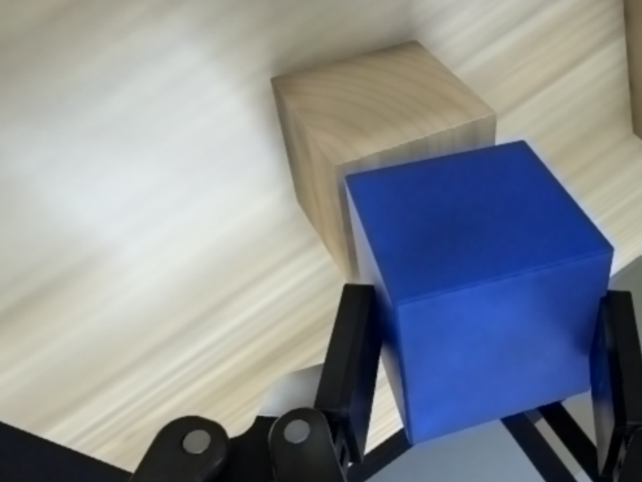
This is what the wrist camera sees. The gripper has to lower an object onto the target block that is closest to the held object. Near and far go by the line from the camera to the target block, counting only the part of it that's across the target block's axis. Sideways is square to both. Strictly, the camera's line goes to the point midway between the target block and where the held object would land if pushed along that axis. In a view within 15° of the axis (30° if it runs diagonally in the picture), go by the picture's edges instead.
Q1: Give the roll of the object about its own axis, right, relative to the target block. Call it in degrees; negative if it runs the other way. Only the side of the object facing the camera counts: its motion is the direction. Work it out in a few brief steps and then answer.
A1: Across its leading end, its midline runs from (355,249) to (521,211)
Matched to the target block, that would run from (355,250) to (521,211)
So it's rolled about 1° right
Answer: 1
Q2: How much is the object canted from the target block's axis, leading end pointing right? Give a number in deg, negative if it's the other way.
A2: 7
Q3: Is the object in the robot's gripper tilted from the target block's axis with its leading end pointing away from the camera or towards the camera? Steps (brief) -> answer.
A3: If it were straight, the object would be seen about 50° from end-on
It's seen about 41° from end-on
Its rear end leans 50 - 41 = 9° towards the camera, so its leading end points away from the camera
Answer: Away
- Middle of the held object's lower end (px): (440,230)
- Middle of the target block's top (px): (423,207)
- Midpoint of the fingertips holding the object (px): (487,300)
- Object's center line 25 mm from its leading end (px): (469,284)
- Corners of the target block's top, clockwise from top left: (332,165), (499,111), (491,239), (353,295)
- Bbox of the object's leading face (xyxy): [343, 137, 524, 312]
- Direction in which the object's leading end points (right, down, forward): [-0.33, -0.61, 0.72]
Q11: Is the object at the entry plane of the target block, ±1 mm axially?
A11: No
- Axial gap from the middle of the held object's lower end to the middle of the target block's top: 10.9 mm
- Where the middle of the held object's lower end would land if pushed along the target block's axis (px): (423,208)
